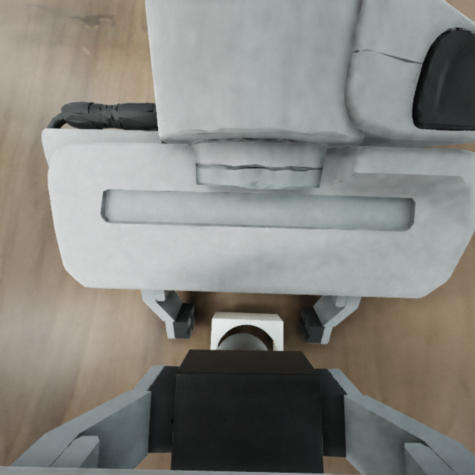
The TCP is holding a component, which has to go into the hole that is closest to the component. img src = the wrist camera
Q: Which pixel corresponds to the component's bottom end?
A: (242, 362)

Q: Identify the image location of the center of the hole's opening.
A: (246, 358)

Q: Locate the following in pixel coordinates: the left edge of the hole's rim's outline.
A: (214, 360)

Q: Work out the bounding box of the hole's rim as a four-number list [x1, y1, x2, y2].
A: [214, 324, 278, 393]

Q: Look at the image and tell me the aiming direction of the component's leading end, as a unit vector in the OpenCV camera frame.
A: [0.01, 0.14, 0.99]

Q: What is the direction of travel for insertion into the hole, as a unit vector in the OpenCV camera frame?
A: [0.01, 0.15, 0.99]

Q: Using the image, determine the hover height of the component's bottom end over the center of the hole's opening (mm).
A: 1.4 mm

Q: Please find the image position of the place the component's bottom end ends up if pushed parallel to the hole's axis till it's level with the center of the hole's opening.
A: (242, 361)

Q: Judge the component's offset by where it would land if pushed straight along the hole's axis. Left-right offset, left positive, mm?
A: 2.9 mm

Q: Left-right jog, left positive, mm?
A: -2.9 mm

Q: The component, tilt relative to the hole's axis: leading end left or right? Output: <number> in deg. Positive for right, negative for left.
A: 0

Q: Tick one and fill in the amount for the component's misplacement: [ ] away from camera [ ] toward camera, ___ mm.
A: Away from camera, 1.7 mm

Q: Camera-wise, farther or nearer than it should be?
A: Farther

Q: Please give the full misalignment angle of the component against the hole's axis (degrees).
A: 1°
